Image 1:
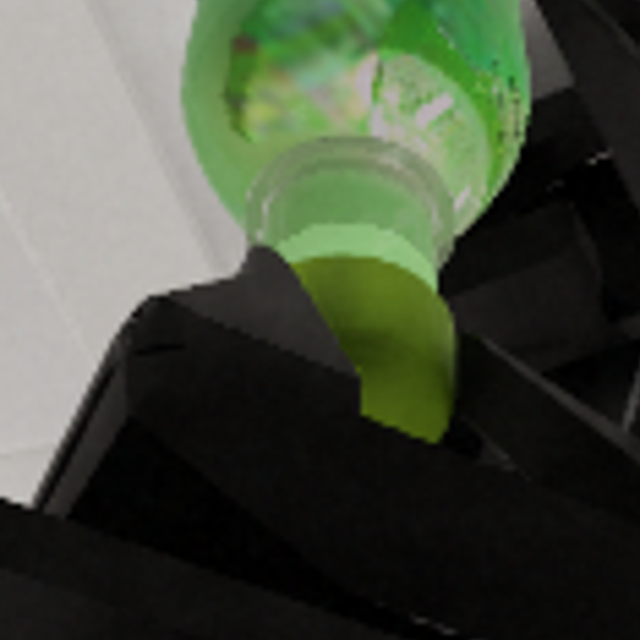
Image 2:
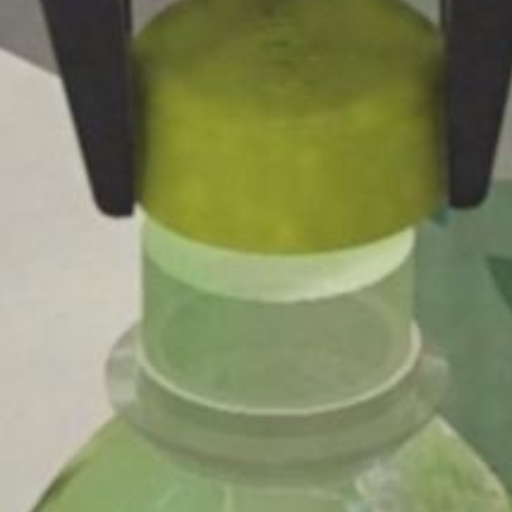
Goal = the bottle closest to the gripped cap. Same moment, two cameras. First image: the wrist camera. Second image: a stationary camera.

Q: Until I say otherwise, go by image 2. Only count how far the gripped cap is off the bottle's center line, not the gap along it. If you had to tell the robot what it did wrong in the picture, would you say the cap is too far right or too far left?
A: I'd say it's too far right.
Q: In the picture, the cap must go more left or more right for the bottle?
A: More left
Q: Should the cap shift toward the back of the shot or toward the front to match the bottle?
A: Toward the back
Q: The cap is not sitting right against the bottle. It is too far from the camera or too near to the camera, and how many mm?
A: Too near to the camera, by 2 mm.
